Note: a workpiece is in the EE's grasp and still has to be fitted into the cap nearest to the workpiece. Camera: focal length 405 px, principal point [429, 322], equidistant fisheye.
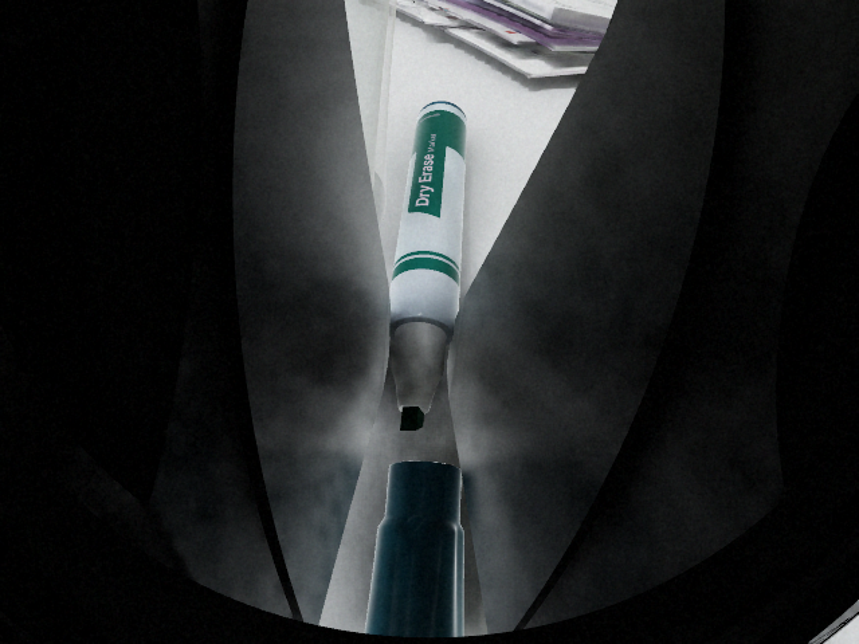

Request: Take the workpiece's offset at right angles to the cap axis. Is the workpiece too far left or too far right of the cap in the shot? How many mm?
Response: Left, 3.5 mm
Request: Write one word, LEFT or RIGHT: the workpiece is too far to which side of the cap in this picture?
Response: LEFT
